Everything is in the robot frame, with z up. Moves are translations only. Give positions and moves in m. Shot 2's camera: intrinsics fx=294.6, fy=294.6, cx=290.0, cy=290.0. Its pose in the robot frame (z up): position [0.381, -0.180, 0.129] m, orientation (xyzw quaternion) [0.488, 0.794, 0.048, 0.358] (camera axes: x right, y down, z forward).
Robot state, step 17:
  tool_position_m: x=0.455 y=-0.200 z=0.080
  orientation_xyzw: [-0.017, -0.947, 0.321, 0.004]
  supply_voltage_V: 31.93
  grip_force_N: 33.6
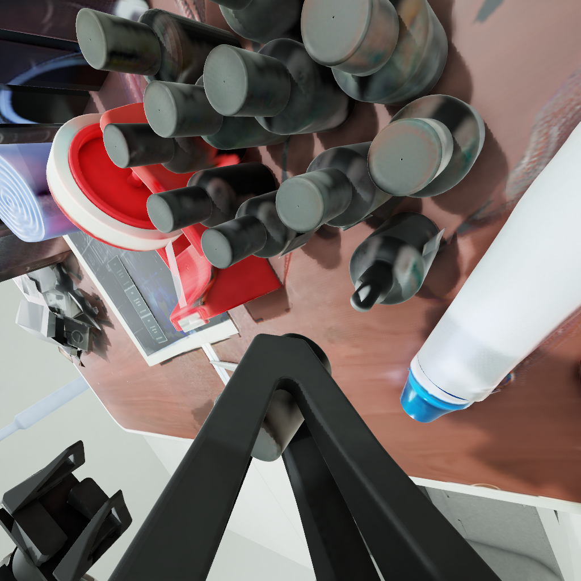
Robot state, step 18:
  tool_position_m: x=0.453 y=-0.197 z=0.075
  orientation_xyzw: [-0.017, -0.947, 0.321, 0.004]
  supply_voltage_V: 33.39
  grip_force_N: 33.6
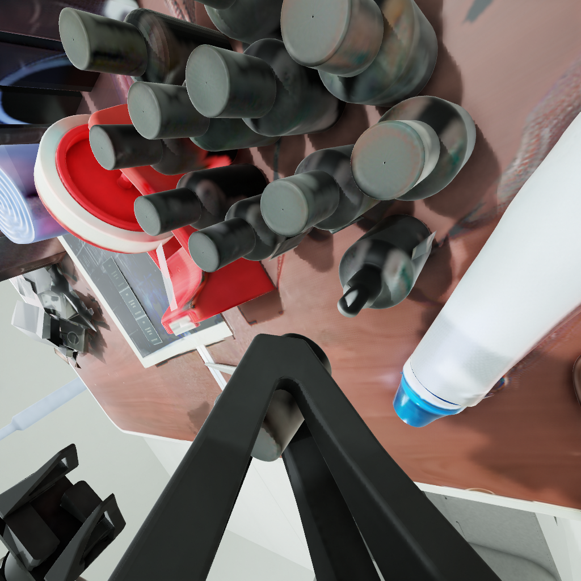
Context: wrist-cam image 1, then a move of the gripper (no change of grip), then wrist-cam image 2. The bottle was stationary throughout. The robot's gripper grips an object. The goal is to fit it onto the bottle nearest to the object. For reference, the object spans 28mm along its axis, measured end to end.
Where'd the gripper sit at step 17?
x=0.455 y=-0.200 z=0.080
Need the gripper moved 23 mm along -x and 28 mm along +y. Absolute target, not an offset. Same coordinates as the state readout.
x=0.430 y=-0.169 z=0.075
